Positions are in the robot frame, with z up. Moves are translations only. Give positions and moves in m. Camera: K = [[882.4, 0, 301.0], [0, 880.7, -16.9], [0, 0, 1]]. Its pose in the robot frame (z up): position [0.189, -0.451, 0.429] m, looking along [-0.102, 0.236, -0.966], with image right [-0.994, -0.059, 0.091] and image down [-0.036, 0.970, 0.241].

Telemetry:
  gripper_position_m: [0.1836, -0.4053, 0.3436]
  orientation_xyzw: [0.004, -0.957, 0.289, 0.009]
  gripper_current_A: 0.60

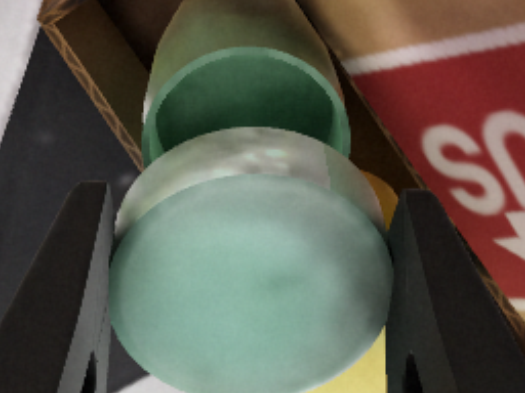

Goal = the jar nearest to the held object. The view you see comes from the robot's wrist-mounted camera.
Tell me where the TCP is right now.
[0.1836, -0.4053, 0.3436]
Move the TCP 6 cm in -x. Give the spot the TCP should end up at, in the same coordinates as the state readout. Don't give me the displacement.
[0.1236, -0.4053, 0.3436]
